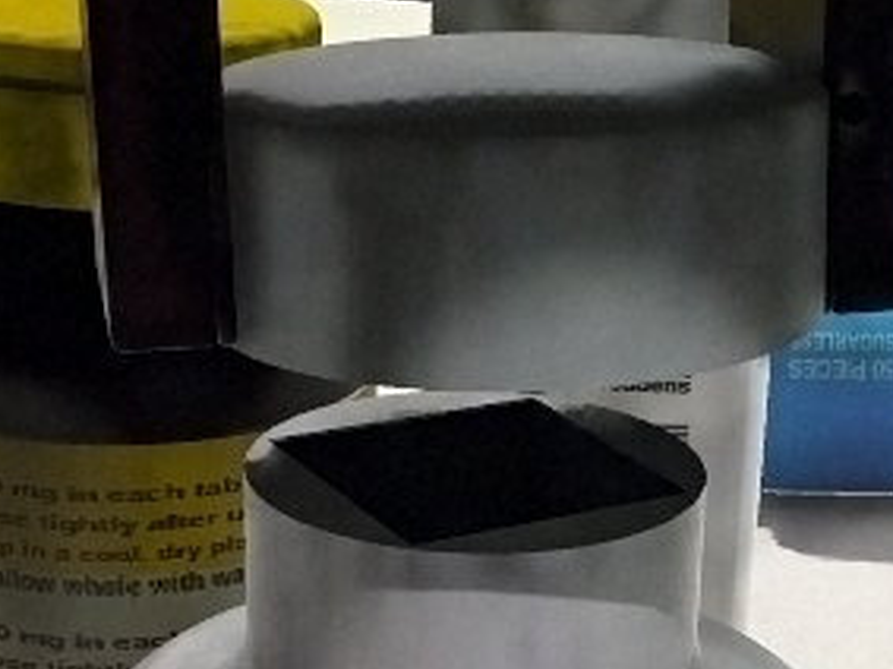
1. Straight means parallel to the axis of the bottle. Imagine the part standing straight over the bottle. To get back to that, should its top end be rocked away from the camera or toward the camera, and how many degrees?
Toward the camera, 2 degrees.
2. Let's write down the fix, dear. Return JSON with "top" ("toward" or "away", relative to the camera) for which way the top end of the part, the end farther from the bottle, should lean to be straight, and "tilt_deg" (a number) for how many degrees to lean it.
{"top": "toward", "tilt_deg": 2}
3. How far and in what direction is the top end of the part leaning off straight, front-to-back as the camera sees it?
2° away from the camera
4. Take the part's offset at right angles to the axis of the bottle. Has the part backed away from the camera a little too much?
No
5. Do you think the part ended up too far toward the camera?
Yes
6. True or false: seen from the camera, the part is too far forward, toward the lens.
True
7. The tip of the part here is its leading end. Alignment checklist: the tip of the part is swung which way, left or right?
right
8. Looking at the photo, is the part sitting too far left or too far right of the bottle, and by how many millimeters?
Too far right, 2.5 mm
